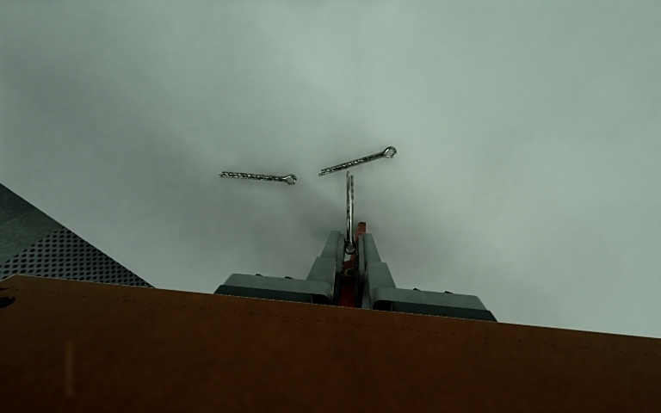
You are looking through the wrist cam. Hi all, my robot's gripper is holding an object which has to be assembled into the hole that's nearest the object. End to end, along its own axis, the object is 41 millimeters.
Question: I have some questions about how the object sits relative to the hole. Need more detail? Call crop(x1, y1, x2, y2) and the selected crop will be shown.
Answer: crop(310, 190, 410, 290)
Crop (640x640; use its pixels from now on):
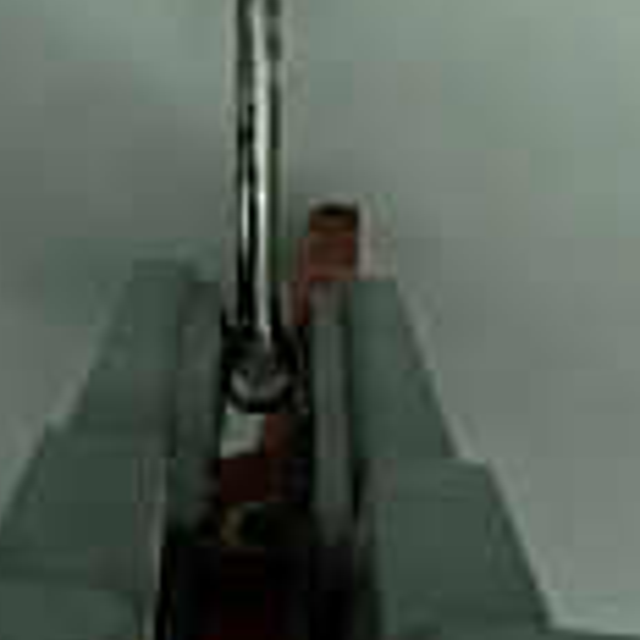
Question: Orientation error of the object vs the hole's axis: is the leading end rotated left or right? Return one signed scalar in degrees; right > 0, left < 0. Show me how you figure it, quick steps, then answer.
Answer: Leading end at (259, 412)
30 mm back along its center line: (258, 24)
If it were straight, that would be at (189, 30)
The difference has a component of 68.9 px right
At about 14.06 px/mm, that's 68.9 / 14.06 = 4.9 mm
Its tail end leans asin(4.9 / 30) = 9° that way, so its leading end points left
=> -9
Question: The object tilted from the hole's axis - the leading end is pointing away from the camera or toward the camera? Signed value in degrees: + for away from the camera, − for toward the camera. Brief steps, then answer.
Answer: If it were straight, the object would be seen about 65° from end-on
It's seen about 65° from end-on
Its tail end leans 65 - 65 = 0°
=> 0
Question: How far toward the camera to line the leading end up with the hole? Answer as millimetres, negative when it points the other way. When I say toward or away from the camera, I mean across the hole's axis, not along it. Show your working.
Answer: Leading end at (259, 412), hole at (297, 521)
Gap along the axis ≈ 8.3 mm
Pushed straight in, it lands at (277, 510)
Its miss has a component of 13.5 px away from the camera
Scale that way ≈ 6.28 px/mm
Offset = 13.5 / 6.28 = 2.1 mm
=> +2.1
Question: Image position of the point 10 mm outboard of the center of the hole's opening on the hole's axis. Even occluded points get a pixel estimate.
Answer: (276, 400)
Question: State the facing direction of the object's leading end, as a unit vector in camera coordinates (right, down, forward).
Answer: [0.02, 0.96, 0.27]
